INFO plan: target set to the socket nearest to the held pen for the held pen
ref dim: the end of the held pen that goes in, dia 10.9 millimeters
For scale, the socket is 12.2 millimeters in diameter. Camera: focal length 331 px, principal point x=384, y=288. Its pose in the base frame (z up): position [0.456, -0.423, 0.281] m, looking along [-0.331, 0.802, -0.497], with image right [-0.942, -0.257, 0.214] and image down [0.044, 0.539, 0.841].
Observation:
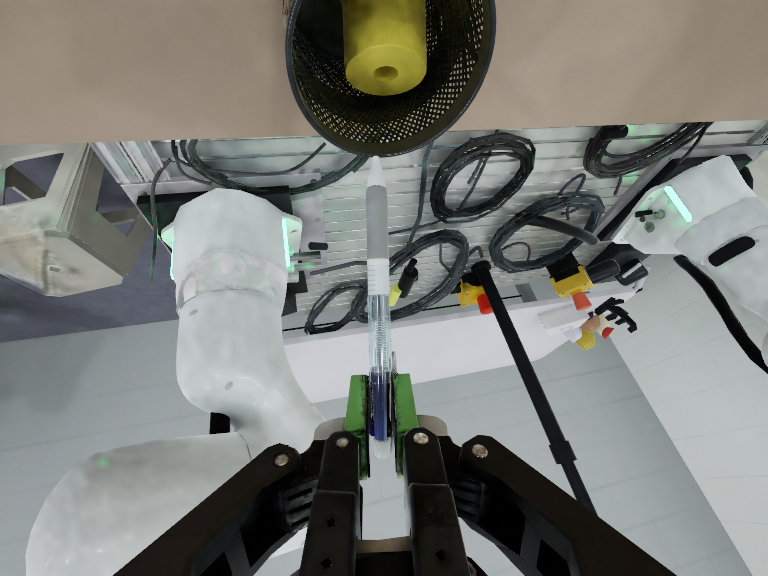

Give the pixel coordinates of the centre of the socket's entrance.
x=385, y=73
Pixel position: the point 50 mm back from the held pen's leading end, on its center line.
x=378, y=258
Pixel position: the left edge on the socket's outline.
x=373, y=74
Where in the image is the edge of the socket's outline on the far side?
x=385, y=81
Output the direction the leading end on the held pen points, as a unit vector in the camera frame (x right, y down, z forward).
[-0.02, -1.00, 0.04]
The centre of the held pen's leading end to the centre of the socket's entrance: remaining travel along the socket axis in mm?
41.1 mm
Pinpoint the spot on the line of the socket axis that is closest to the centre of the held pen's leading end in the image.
x=388, y=158
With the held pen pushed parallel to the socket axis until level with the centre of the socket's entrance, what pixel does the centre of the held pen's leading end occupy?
x=372, y=70
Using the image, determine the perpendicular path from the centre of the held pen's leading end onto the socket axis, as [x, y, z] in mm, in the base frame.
[-6.8, 0.4, -0.2]
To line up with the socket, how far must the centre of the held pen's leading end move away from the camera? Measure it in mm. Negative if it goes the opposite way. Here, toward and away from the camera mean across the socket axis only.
+2.7
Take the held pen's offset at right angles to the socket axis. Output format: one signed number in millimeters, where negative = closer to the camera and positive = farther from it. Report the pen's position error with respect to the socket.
-2.7
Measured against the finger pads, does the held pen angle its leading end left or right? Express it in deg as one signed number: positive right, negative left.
0
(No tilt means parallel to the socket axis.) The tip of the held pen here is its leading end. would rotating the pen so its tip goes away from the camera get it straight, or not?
no
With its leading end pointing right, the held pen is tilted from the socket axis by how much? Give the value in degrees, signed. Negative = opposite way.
0
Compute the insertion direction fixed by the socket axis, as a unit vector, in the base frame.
[0.00, -0.56, -0.83]
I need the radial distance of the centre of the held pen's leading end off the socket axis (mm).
6.8 mm
